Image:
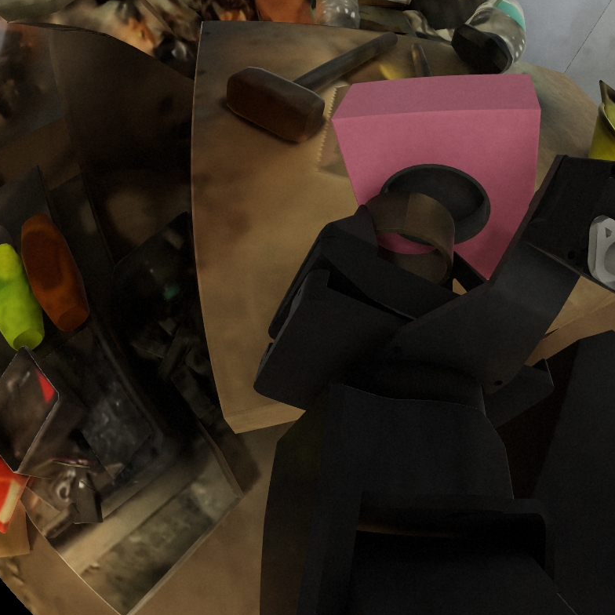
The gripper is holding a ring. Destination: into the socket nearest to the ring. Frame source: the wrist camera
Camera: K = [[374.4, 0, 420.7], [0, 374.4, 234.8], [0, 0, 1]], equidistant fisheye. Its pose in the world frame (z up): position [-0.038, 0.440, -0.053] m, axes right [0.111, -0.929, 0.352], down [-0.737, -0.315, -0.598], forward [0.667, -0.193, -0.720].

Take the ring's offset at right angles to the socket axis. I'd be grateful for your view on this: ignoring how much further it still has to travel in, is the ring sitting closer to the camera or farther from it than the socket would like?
farther
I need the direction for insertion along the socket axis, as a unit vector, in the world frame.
[1.00, 0.00, 0.00]
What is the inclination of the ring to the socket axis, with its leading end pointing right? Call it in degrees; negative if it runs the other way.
-1
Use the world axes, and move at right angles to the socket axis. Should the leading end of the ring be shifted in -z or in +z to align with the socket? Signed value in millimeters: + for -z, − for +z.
-17.4
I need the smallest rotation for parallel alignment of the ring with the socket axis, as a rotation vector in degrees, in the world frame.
[0, 0, -1]
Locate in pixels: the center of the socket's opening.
[433, 209]
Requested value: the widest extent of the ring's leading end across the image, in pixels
96 px
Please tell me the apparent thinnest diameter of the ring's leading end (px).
66 px
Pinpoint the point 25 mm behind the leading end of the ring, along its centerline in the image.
[400, 260]
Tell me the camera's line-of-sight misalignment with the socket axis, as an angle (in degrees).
44°
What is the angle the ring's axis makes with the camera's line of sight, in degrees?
47°
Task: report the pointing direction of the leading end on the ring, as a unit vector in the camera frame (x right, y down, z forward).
[0.10, -0.74, 0.66]
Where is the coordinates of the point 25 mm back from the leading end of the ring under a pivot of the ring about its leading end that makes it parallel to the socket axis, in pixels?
[399, 260]
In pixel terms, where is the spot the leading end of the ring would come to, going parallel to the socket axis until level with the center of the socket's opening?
[406, 223]
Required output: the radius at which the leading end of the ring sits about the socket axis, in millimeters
20.1 mm
